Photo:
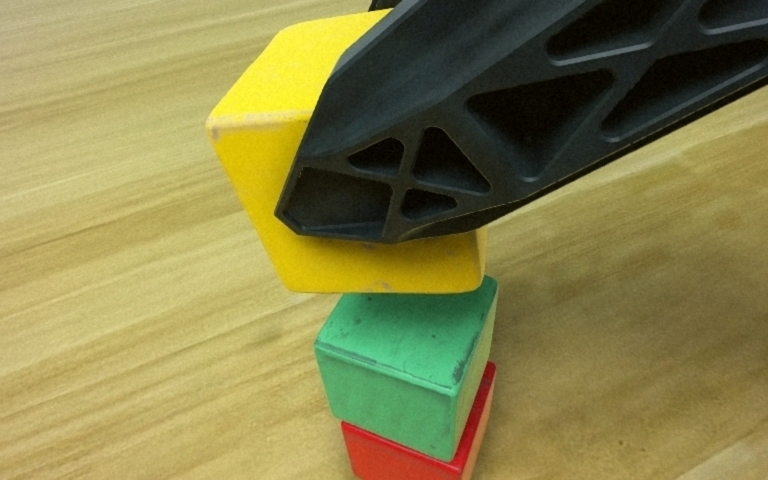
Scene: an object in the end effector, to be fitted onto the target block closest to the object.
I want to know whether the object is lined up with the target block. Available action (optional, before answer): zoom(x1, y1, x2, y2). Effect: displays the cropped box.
zoom(170, 10, 640, 480)
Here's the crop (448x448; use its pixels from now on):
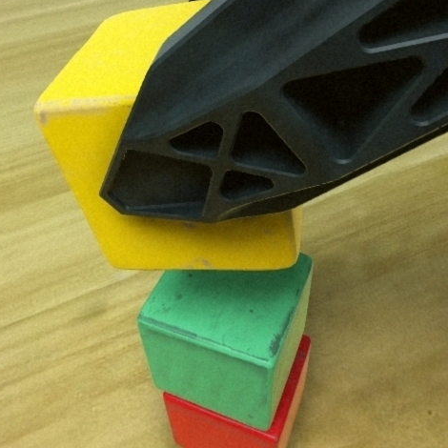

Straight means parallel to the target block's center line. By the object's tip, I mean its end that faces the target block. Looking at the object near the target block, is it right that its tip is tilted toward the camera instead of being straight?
Yes

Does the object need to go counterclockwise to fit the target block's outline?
No

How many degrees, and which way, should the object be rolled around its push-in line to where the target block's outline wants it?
13° clockwise.

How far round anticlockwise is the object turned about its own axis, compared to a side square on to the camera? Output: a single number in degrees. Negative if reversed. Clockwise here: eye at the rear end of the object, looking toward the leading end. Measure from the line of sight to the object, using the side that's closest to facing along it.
-19

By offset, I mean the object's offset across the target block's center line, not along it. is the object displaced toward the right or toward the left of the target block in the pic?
toward the left

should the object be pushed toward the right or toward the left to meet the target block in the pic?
toward the right

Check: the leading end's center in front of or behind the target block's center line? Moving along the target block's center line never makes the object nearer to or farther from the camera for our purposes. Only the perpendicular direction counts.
in front

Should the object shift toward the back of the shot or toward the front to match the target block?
Toward the back

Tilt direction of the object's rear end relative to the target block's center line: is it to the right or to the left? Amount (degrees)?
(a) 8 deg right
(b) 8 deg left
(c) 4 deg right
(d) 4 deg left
b

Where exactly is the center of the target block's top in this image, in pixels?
(228, 284)

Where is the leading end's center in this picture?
(215, 207)

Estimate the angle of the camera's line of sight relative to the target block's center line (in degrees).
38

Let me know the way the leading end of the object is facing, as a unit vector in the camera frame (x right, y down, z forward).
[0.21, 0.73, 0.65]

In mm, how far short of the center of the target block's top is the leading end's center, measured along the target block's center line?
34.6 mm

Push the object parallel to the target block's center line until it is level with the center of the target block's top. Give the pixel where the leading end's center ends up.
(221, 298)
